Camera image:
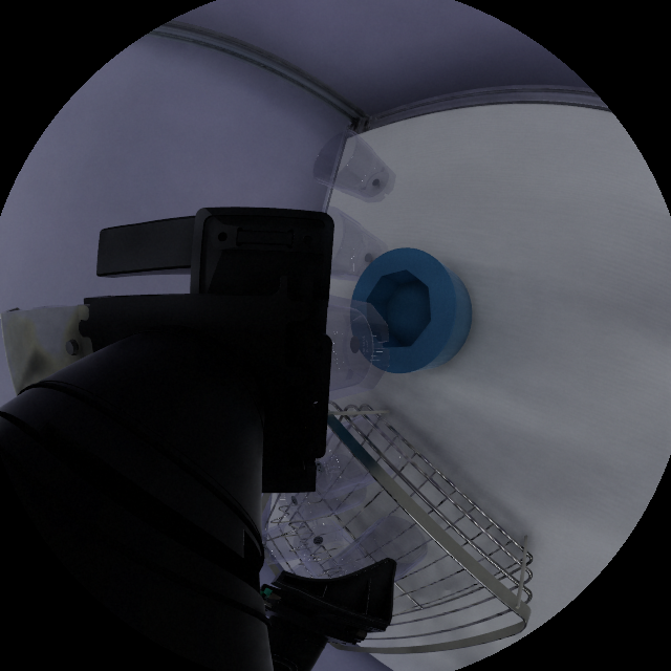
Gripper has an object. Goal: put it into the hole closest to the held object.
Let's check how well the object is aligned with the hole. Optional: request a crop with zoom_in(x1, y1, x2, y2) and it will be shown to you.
zoom_in(280, 230, 530, 480)
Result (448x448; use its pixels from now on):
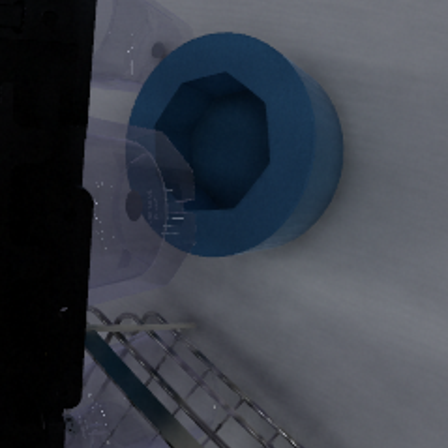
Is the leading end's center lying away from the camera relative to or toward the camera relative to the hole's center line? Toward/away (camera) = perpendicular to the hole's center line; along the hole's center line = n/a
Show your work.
Leading end at (148, 209), hole at (207, 141)
Gap along the axis ≈ 58.7 mm
Pushed straight in, it lands at (221, 210)
Its miss has a component of 22.3 px toward the camera
Scale that way ≈ 1.59 px/mm
Offset = 22.3 / 1.59 = 14.0 mm
Final answer: toward
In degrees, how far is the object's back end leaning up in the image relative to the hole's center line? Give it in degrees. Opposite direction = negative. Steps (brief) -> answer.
Leading end at (148, 209)
20 mm back along its center line: (106, 210)
If it were straight, that would be at (114, 208)
The difference has a component of 3.7 px down in the image
At about 2.56 px/mm, that's 3.7 / 2.56 = 1.4 mm
Its back end leans asin(1.4 / 20) = 4° that way, so its leading end points up in the image
Final answer: -4
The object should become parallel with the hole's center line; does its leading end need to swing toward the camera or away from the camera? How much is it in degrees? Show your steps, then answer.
Leading end at (148, 209)
20 mm back along its center line: (106, 210)
If it were straight, that would be at (114, 208)
The difference has a component of 9.3 px away from the camera
At about 1.82 px/mm, that's 9.3 / 1.82 = 5.1 mm
Its back end leans asin(5.1 / 20) = 15° that way, so its leading end points toward the camera
Final answer: away, 15 degrees
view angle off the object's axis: 56 degrees
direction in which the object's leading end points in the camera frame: [0.89, 0.00, 0.46]
